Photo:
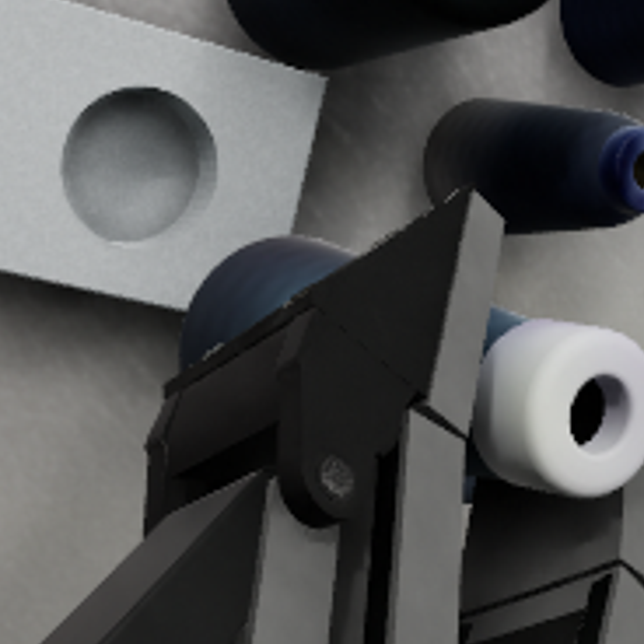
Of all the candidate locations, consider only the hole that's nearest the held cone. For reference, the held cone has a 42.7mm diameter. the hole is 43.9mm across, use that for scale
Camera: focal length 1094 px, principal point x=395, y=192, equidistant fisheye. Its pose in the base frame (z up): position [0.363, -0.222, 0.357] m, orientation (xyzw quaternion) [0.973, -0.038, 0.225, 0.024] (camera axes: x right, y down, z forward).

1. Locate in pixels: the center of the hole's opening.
x=140, y=167
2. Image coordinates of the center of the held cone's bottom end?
x=285, y=350
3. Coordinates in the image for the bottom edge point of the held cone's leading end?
x=290, y=462
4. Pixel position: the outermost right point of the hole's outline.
x=218, y=166
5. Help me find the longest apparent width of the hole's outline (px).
163 px
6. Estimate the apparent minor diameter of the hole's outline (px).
156 px
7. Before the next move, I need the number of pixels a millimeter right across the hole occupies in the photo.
3.6
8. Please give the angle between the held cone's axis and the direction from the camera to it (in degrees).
23.7 degrees
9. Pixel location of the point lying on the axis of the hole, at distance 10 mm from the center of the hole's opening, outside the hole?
x=149, y=167
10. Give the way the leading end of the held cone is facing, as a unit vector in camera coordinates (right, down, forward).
[-0.48, 0.04, 0.87]
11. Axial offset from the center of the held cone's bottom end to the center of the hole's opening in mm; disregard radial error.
Hard to tell from nearly end-on: probably 86 to 116 mm. A look from the side would settle it.
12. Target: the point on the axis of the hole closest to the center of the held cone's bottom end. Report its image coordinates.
x=265, y=172
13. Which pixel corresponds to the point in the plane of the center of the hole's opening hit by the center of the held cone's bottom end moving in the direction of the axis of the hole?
x=154, y=288
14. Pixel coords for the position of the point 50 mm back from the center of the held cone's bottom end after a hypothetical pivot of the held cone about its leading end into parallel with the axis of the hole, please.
x=406, y=406
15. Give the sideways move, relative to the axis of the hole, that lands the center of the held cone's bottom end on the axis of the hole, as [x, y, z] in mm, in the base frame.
[-1.2, 33.2, 0.0]
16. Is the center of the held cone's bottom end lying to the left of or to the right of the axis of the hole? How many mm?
right, 3.5 mm
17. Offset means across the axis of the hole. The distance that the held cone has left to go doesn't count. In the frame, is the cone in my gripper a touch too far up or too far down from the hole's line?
down
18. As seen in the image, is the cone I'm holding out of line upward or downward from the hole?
downward
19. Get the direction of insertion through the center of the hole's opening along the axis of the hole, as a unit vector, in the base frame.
[0.00, 0.00, -1.00]
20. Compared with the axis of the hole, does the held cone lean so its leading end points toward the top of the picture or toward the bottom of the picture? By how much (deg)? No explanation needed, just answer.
down, 4.2 degrees
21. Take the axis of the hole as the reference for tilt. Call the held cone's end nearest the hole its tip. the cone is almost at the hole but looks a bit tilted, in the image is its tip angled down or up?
its tip is angled down.
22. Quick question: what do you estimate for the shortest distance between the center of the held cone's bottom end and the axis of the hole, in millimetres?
33.2 mm
